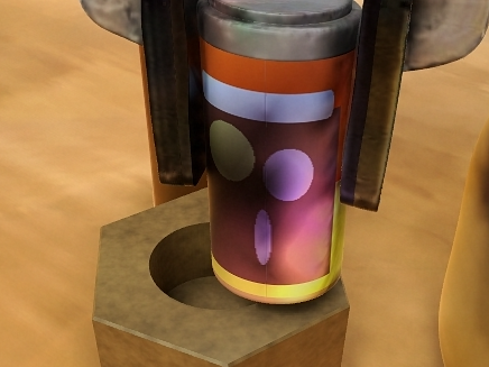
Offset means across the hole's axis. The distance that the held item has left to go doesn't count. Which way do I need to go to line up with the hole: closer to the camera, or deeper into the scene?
Deeper into the scene.
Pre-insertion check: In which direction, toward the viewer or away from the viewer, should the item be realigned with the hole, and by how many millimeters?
Away from the viewer, 4.4 mm
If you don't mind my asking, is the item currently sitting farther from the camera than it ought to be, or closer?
closer
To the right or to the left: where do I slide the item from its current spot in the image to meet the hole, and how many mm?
To the left, 12.5 mm
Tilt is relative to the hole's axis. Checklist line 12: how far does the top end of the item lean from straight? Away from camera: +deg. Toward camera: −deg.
5°
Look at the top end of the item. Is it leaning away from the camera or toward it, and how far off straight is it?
Away from the camera, 5 degrees
